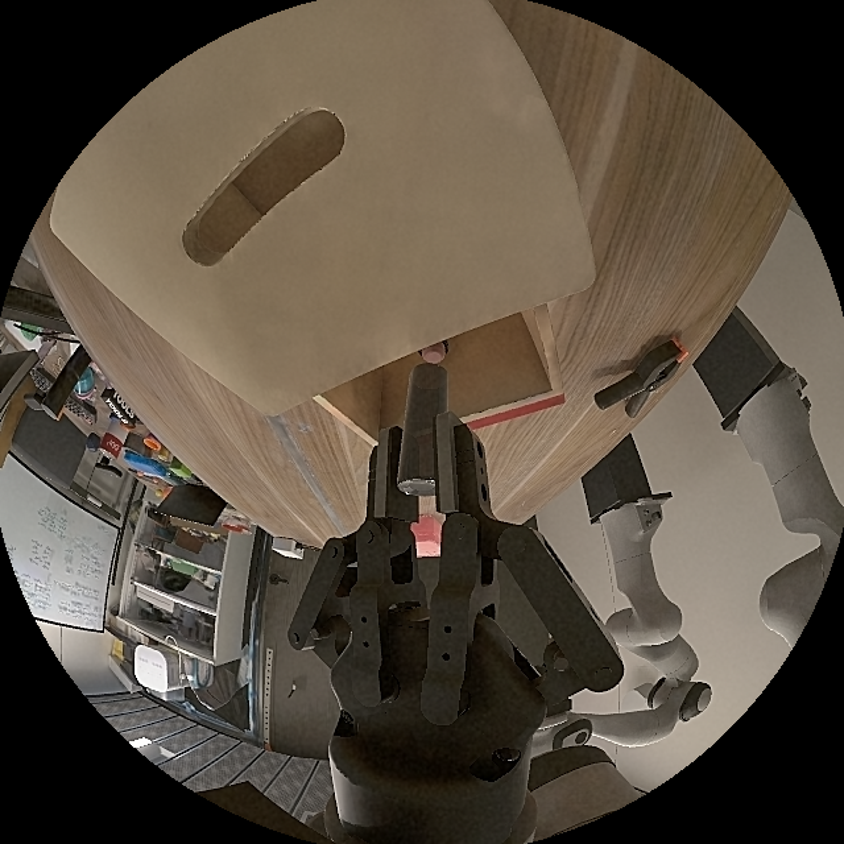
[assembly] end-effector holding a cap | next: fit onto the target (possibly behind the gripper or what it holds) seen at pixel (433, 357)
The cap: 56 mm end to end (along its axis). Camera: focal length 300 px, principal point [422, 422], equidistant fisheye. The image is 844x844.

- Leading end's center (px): [429, 376]
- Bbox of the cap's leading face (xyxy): [409, 362, 448, 389]
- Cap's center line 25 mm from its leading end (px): [426, 419]
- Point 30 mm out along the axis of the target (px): [436, 406]
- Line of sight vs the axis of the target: 43°
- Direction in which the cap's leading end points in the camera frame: [0.07, -0.82, 0.57]

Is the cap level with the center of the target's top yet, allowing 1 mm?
No
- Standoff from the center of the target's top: 9.8 mm
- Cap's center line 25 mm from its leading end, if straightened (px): [430, 419]
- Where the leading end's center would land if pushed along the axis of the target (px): [428, 362]

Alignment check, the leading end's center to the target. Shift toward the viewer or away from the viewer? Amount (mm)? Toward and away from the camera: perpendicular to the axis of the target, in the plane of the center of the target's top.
3.1 mm toward

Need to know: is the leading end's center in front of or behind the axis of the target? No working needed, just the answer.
Behind

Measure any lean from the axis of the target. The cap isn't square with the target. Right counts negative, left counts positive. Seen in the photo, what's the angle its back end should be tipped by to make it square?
-4°
